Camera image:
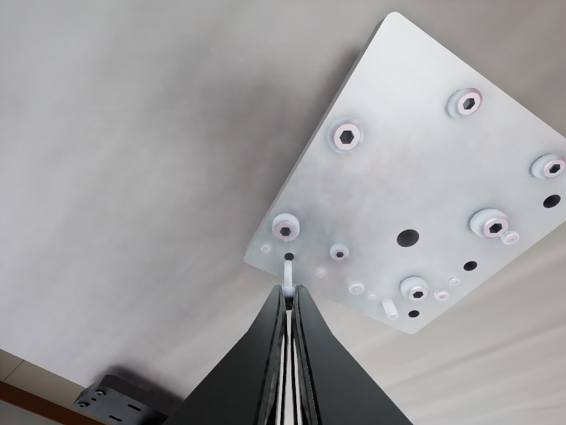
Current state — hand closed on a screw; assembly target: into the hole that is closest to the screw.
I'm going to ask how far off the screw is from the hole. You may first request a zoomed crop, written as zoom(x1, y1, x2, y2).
zoom(230, 230, 330, 330)
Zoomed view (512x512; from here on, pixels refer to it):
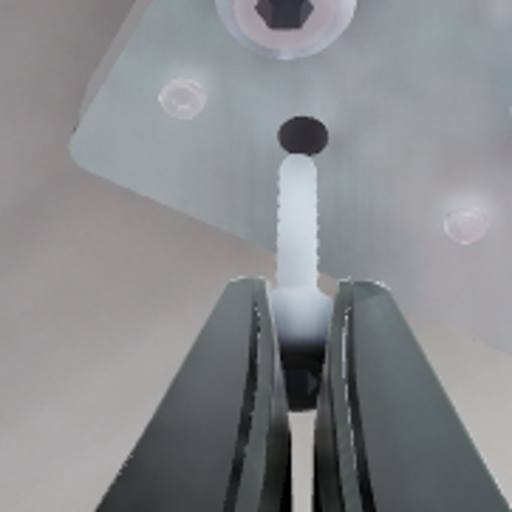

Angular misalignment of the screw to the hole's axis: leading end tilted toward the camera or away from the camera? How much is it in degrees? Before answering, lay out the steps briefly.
If it were straight, the screw would be seen about 40° from end-on
It's seen about 40° from end-on
Its tail end leans 40 - 40 = 0°
Final answer: 0°

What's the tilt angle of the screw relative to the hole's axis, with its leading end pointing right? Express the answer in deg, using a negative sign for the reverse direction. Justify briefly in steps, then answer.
Leading end at [298, 165]
20 mm back along its center line: [296, 326]
If it were straight, that would be at [291, 325]
The difference has a component of 5.2 px right
At about 12.14 px/mm, that's 5.2 / 12.14 = 0.4 mm
Its tail end leans asin(0.4 / 20) = 1° that way, so its leading end points left
Final answer: -1

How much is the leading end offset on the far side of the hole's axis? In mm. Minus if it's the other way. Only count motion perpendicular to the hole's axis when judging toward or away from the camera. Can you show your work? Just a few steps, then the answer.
Leading end at [298, 165], hole at [303, 136]
Gap along the axis ≈ 1.9 mm
Pushed straight in, it lands at [298, 153]
Its miss has a component of 16.9 px away from the camera
Scale that way ≈ 8.11 px/mm
Offset = 16.9 / 8.11 = 2.1 mm
Final answer: +2.1
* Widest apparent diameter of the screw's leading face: 38 px
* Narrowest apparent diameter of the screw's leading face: 30 px
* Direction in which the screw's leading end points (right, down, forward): [0.03, -0.47, 0.88]
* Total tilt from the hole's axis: 1°
